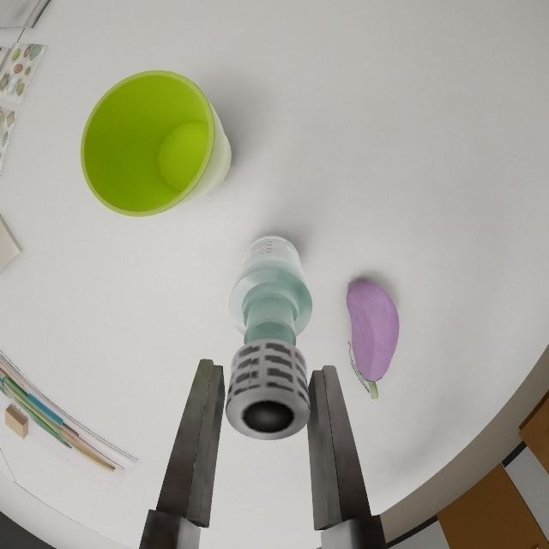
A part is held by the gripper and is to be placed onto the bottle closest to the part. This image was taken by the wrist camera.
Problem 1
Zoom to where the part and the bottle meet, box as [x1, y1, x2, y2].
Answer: [190, 280, 350, 440]
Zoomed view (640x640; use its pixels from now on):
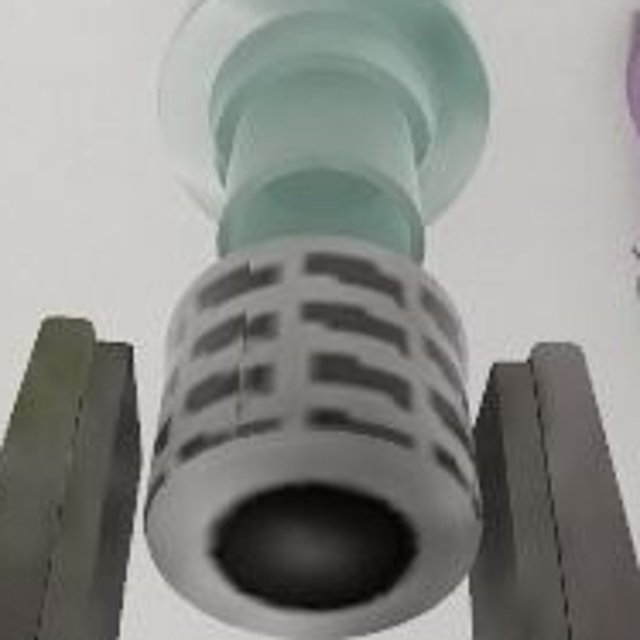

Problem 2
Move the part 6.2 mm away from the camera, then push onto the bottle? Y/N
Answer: No. That move goes the wrong way. Tilt the part's rear end 2° toward the camera, pivoting on its leading end. Move the part 6.2 mm toward the camera. Then push it straight on.
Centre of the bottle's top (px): (320,248)
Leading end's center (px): (316,359)
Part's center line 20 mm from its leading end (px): (312,520)
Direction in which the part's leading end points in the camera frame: [0.00, -0.34, 0.94]
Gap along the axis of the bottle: 9.5 mm
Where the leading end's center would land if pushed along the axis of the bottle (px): (317,301)
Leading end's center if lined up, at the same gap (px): (320,304)
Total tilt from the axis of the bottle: 2°
